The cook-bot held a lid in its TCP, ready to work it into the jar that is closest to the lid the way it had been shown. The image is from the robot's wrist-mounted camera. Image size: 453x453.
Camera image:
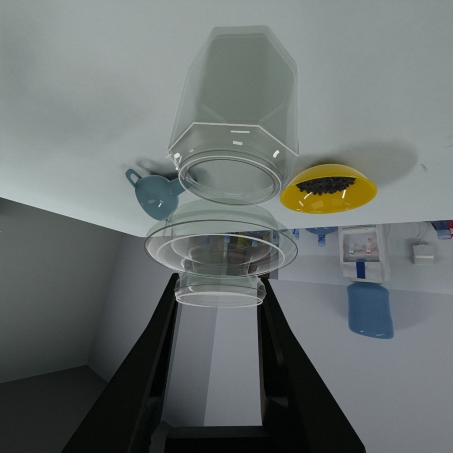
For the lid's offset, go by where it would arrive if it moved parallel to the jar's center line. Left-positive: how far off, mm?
1.9 mm
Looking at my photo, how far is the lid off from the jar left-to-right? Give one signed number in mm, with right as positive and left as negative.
-1.9 mm
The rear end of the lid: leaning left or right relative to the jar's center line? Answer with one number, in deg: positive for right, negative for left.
4
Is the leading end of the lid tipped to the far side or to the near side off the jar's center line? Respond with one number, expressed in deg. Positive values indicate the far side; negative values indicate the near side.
14
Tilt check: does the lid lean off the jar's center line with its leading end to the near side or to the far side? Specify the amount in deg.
14° to the far side
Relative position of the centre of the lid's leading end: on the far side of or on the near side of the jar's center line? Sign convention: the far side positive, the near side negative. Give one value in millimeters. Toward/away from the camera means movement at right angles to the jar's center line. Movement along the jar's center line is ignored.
-29.6
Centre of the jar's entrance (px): (229, 187)
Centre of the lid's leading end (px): (222, 229)
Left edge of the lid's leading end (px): (167, 226)
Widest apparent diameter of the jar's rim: 89 px
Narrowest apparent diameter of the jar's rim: 43 px
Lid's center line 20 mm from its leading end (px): (221, 255)
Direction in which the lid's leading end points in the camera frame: [0.02, -0.87, 0.50]
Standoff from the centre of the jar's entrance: 49.6 mm
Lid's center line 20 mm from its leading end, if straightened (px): (218, 257)
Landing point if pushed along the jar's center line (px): (229, 169)
